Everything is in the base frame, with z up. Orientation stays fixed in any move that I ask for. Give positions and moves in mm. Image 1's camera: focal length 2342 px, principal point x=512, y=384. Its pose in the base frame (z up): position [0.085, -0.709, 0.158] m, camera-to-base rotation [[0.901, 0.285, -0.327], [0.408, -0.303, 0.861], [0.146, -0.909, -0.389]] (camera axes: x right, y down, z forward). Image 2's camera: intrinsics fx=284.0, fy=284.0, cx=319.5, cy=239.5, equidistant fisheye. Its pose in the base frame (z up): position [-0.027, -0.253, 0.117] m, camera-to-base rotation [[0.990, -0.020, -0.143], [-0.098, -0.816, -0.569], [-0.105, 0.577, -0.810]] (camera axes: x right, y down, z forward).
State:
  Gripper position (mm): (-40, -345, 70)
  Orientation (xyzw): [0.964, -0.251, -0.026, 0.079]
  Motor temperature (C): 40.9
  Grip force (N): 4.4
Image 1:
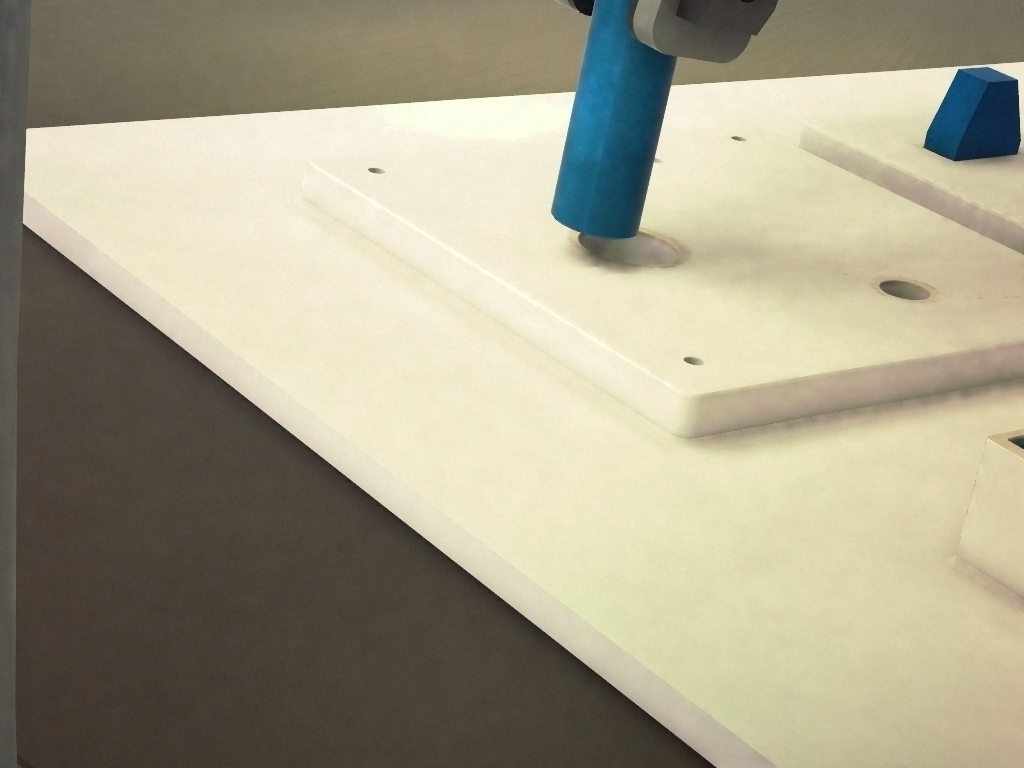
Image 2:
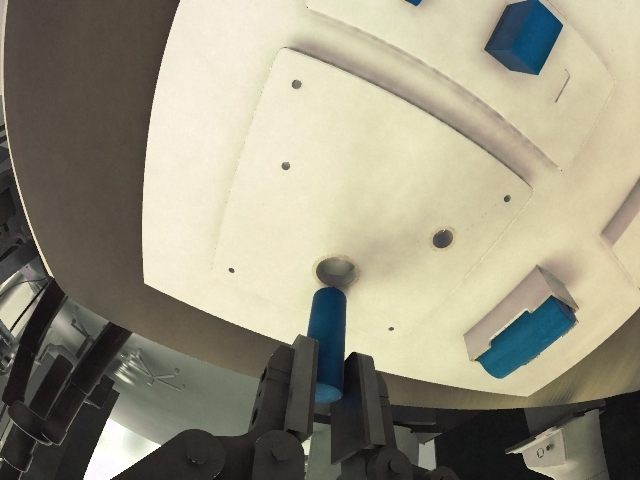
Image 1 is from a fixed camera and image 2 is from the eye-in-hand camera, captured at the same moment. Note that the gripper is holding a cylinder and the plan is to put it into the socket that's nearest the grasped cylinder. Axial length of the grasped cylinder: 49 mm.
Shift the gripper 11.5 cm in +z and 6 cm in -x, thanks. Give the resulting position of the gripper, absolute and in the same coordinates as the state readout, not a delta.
(-100, -345, 185)
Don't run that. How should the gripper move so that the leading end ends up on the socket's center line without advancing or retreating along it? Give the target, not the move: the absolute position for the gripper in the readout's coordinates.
(-37, -334, 70)
